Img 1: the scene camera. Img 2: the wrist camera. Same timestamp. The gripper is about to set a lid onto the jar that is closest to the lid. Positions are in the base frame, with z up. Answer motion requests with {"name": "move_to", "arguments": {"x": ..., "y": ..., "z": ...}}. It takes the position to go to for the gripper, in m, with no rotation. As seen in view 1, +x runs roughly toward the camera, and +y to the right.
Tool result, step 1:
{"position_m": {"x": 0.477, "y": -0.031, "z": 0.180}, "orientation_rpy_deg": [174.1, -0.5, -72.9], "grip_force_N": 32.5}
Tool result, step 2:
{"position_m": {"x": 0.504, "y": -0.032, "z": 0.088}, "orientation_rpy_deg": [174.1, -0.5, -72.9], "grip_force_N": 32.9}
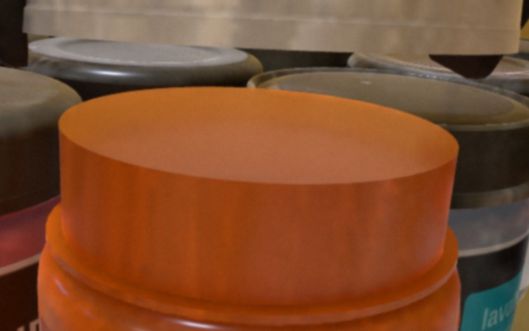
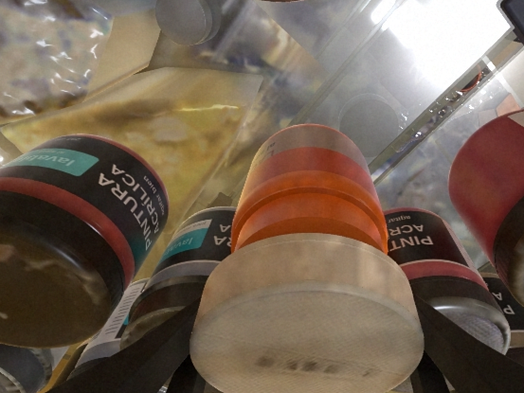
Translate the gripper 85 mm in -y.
{"name": "move_to", "arguments": {"x": 0.504, "y": -0.117, "z": 0.088}}
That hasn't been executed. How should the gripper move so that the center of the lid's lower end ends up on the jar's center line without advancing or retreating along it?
{"name": "move_to", "arguments": {"x": 0.504, "y": -0.033, "z": 0.088}}
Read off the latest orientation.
[174.1, -0.5, -72.9]
